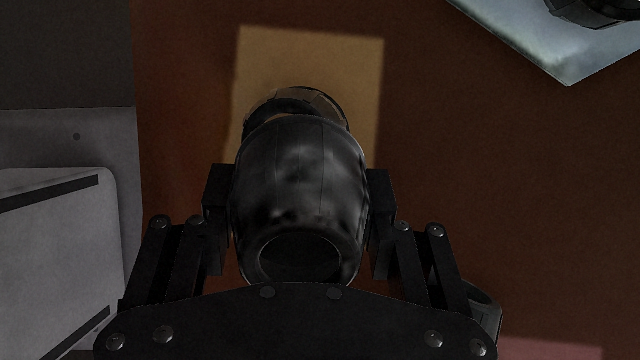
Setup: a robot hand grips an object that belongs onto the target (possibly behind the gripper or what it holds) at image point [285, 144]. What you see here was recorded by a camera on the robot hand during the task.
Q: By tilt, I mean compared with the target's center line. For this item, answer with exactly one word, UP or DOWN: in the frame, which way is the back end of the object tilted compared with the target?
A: DOWN

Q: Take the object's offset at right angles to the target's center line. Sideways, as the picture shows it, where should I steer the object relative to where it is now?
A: Further left

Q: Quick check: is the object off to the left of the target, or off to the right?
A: It's off to the right.

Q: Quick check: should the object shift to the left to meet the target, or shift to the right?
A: It should shift to the left.

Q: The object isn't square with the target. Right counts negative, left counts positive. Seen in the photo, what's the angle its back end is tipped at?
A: -6°

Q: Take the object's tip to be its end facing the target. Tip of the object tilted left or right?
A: Left

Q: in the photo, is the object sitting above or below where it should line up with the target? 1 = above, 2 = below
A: 2
